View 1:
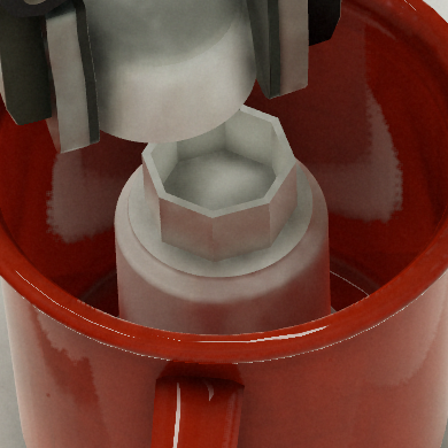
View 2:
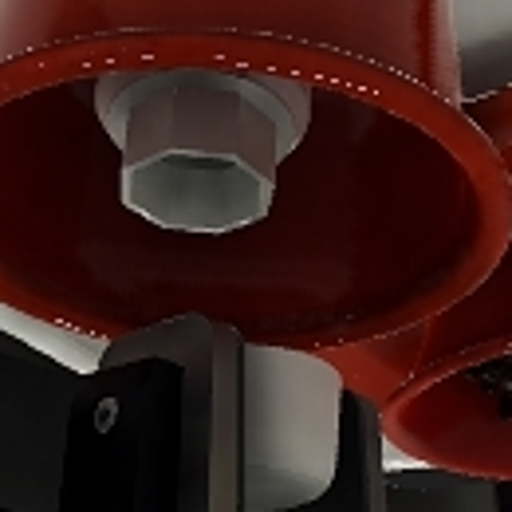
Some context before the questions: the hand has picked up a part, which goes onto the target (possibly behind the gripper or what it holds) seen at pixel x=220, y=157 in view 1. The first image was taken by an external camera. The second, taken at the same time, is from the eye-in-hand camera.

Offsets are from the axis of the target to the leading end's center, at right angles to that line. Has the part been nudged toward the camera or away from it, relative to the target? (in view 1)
Toward it
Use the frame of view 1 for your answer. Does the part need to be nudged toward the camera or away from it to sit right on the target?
Away from it
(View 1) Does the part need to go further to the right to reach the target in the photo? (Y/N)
Y
